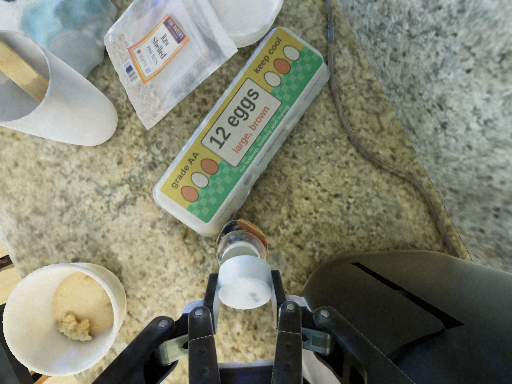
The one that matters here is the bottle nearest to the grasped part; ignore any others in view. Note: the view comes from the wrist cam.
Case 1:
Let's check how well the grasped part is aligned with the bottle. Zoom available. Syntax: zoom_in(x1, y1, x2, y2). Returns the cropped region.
zoom_in(200, 240, 300, 340)
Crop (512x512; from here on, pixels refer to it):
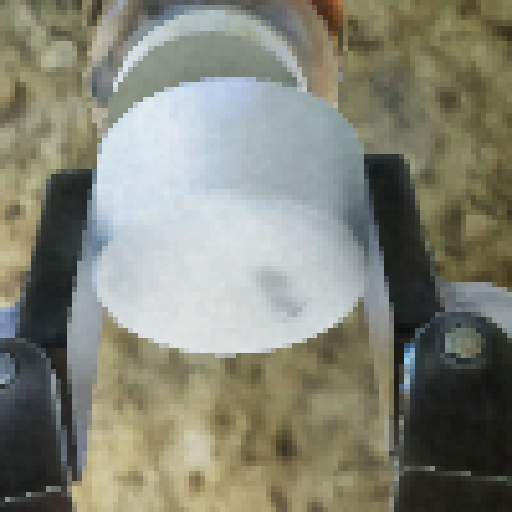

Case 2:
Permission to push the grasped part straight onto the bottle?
No. Tilt the grasped part's rear end 34.1° to the near side, pivoting on its leading end. Shift the grasped part 4.1 mm left. Then slide it straight on.

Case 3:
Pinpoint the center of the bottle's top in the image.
[207, 138]

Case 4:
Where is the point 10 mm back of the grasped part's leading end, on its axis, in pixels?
[231, 225]

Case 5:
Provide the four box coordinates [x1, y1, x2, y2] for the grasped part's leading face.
[98, 77, 364, 246]

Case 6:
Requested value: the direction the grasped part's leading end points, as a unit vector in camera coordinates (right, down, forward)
[-0.04, -0.55, 0.83]

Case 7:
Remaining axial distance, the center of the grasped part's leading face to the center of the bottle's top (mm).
Hard to tell from this far: roughly 0 to 19 mm. A closer look would settle it.

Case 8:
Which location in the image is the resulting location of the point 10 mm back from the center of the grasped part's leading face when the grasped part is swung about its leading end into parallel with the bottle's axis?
[232, 190]

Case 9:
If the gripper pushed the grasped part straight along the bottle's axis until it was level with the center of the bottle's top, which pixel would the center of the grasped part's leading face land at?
[232, 137]

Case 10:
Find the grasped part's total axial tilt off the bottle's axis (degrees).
34.1
